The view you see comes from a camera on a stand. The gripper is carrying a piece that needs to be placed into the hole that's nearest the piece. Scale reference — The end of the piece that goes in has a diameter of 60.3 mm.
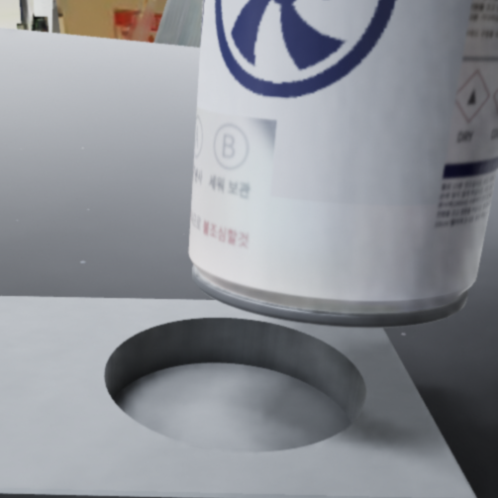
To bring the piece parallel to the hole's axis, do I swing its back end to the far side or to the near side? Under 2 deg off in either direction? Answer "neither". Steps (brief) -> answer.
If it were straight, the piece would be seen about 66° from end-on
It's seen about 74° from end-on
Its back end leans 74 - 66 = 8° to the far side, so its leading end points to the near side
Answer: near side
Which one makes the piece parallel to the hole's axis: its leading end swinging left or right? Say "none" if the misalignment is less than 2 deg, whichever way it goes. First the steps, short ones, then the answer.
Leading end at x=324, y=284
50 mm back along its center line: x=353, y=40
If it were straight, that would be at x=359, y=43
The difference has a component of 4.9 px left
At about 5.32 px/mm, that's 4.9 / 5.32 = 0.9 mm
Its back end leans asin(0.9 / 50) = 1° that way, so its leading end points right
Answer: none
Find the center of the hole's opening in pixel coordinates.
x=233, y=375
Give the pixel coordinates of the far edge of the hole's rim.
x=244, y=318
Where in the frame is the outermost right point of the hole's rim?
x=366, y=391
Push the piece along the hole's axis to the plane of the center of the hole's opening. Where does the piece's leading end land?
x=310, y=381
